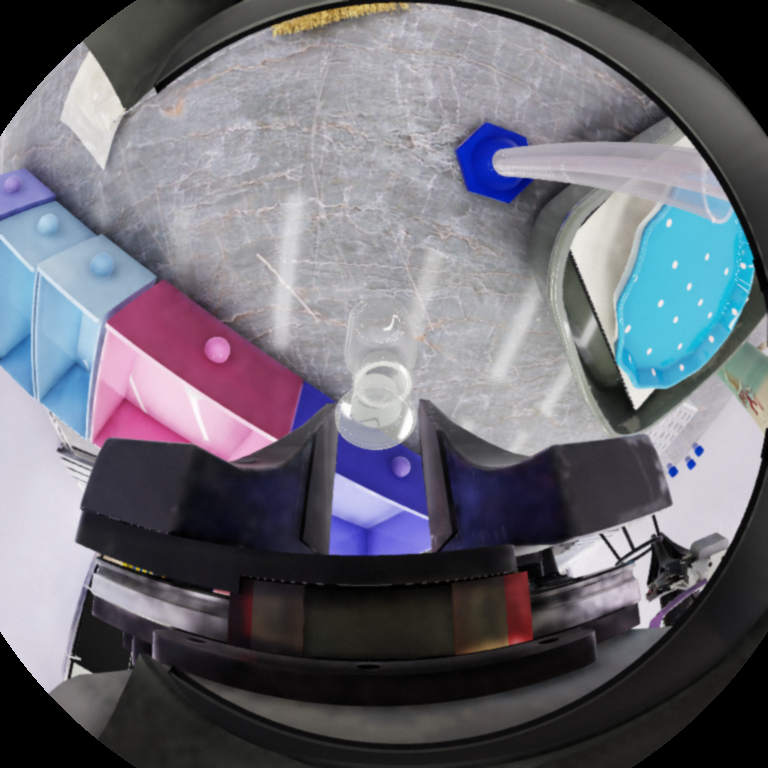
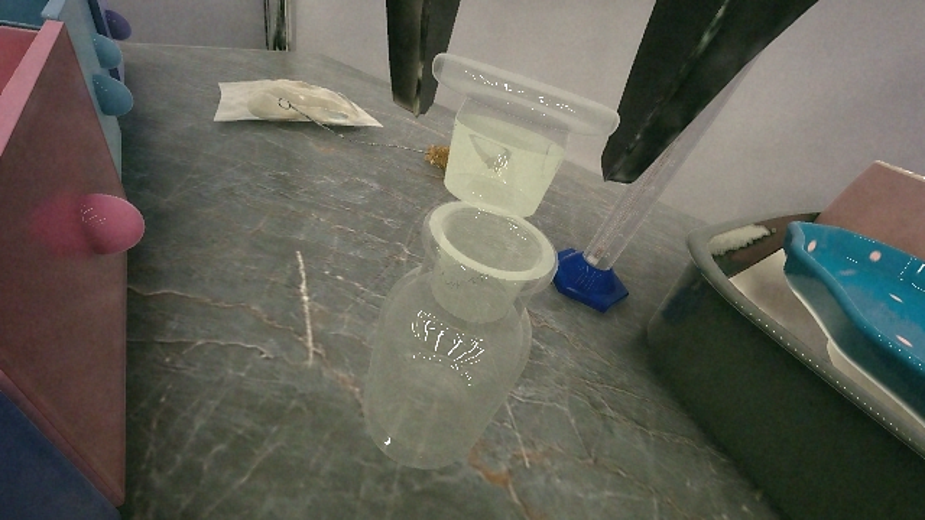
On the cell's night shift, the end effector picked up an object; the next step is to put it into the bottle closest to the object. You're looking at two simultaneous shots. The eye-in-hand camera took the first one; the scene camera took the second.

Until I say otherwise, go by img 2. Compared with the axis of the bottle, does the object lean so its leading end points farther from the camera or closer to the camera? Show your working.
Leading end at (490, 193)
20 mm back along its center line: (521, 103)
If it were straight, that would be at (523, 105)
The difference has a component of 1.3 px farther from the camera
At about 0.92 px/mm, that's 1.3 / 0.92 = 1.4 mm
Its tail end leans asin(1.4 / 20) = 4° that way, so its leading end points closer to the camera
Answer: closer
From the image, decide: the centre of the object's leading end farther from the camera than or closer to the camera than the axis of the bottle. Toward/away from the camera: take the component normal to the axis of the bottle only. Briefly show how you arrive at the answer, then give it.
Img 2: leading end at (490, 193), bottle at (493, 235)
Img 1: leading end at (375, 392), bottle at (383, 385)
Let g be the gap along the axis, d the offset away from img 2's camera, and s the offset to the right in img 2
s ≈ -4.4 mm
In img 2 it looks 8.9 mm out along the axis: 0.87 g + 0.5 d + 0.02 s = 8.9
In img 1 it looks 3.2 mm out along the axis: 0.61 g - 0.79 d + 0.08 s = 3.2
Solving: g = 8.9 mm, d = 2.4 mm
Answer: farther
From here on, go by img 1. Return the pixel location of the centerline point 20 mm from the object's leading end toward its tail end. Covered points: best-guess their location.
(375, 416)
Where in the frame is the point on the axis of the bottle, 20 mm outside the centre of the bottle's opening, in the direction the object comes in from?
(384, 409)
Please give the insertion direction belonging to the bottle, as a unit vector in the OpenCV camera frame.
[-0.04, -0.60, 0.80]
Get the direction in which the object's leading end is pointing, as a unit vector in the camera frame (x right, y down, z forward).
[-0.03, -0.54, 0.84]
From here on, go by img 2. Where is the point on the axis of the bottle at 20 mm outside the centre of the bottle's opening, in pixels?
(525, 158)
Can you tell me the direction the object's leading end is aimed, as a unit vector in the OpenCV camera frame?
[-0.27, 0.81, 0.52]
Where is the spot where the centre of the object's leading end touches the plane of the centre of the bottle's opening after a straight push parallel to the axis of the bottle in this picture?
(478, 225)
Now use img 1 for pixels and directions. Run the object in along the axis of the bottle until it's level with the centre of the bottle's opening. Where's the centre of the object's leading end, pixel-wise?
(375, 381)
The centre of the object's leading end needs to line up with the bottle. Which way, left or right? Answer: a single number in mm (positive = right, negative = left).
4.1
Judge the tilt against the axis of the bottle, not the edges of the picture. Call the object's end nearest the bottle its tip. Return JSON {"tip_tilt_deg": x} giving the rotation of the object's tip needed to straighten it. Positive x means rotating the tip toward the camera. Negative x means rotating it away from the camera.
{"tip_tilt_deg": 4}
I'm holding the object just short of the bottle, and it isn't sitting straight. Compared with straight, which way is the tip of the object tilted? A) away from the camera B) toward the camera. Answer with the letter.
A
